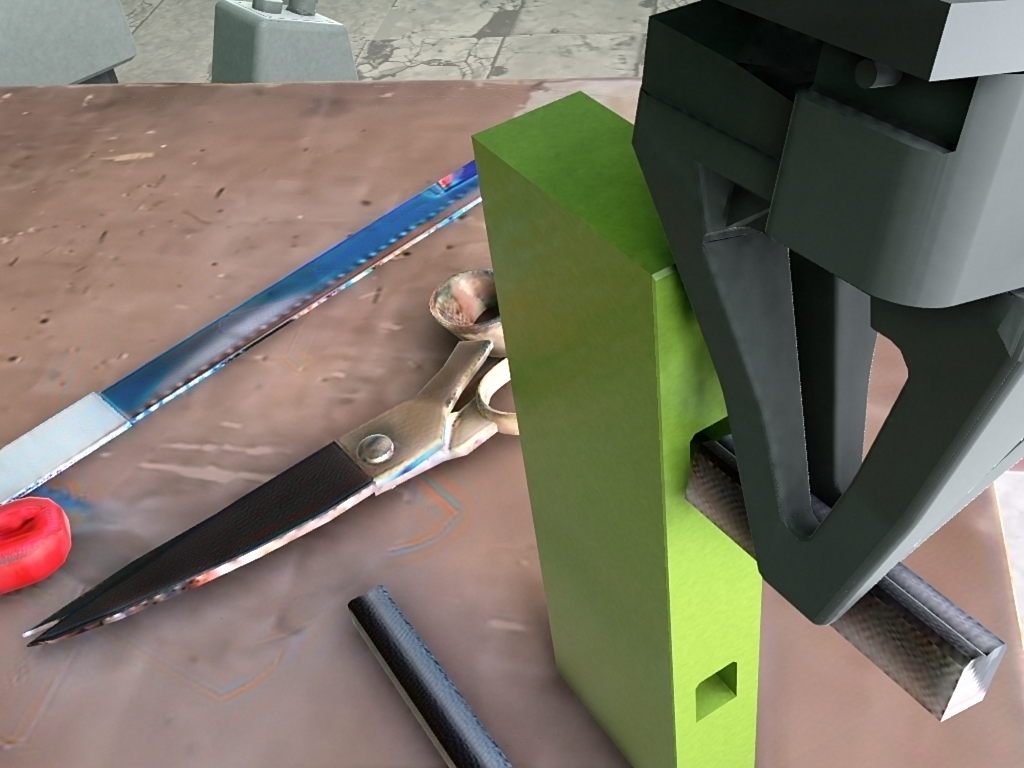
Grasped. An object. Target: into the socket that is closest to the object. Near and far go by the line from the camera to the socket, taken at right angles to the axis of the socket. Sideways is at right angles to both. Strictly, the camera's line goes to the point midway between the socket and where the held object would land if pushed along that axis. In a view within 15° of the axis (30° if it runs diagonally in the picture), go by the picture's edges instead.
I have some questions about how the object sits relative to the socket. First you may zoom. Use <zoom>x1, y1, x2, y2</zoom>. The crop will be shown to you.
<zoom>590, 370, 790, 570</zoom>
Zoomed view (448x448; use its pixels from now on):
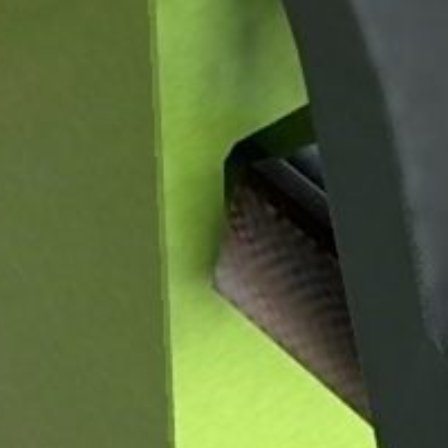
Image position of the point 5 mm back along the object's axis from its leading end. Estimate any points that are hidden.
(313, 249)
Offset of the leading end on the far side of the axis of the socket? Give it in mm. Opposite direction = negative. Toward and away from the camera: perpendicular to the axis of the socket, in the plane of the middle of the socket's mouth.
-0.2
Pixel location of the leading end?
(271, 213)
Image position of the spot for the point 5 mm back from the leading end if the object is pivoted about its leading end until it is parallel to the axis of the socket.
(312, 250)
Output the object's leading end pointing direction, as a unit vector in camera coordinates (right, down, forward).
[-0.53, -0.50, 0.68]
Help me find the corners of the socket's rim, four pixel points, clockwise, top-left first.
(223, 149), (341, 84), (338, 215), (226, 279)
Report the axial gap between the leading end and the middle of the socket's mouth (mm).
1.2
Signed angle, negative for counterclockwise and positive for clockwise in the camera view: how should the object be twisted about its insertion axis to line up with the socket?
-16°
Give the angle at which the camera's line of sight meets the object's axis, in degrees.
57
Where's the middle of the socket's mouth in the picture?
(282, 183)
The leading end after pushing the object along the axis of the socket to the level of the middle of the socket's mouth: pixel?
(261, 204)
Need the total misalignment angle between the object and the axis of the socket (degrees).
2
